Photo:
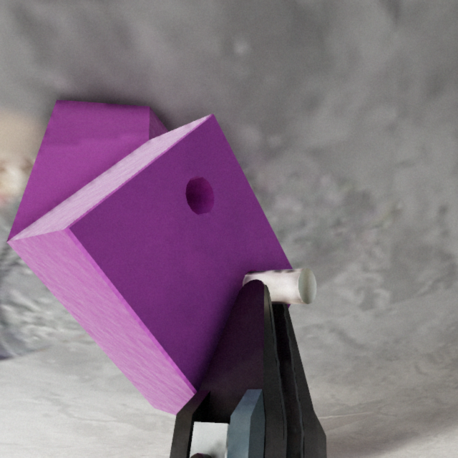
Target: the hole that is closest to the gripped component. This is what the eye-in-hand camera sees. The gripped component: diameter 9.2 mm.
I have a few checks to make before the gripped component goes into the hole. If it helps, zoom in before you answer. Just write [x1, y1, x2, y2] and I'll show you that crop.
[190, 230, 320, 360]
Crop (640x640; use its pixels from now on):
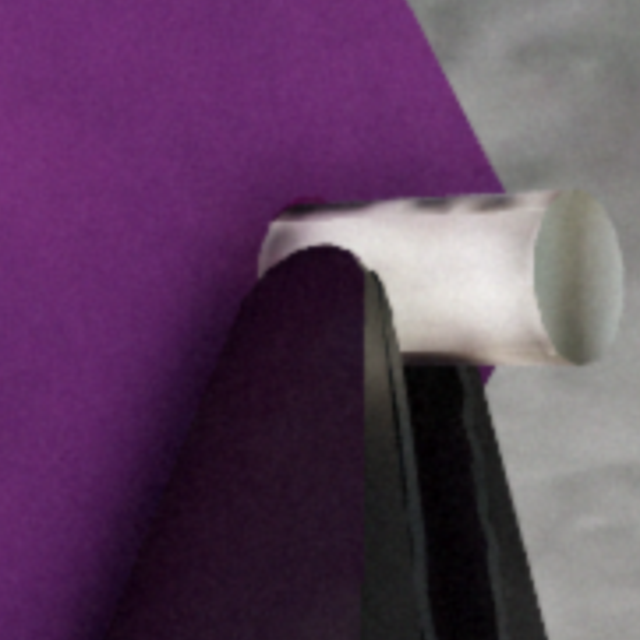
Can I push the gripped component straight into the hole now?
No. Shift the gripped component 2.4 mm away from the viewer. Then push it straight in.
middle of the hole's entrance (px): (312, 281)
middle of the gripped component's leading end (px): (308, 281)
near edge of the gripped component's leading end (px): (256, 281)
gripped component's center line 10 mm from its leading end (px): (454, 279)
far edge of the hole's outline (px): (364, 281)
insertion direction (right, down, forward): [-0.75, 0.10, 0.65]
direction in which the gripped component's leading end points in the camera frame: [-0.74, 0.12, 0.66]
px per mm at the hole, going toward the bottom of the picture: 17.1
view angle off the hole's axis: 52.5 degrees
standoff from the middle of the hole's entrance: 1.6 mm
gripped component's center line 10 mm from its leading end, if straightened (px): (455, 281)
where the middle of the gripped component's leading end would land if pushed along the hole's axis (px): (287, 281)
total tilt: 1.2 degrees
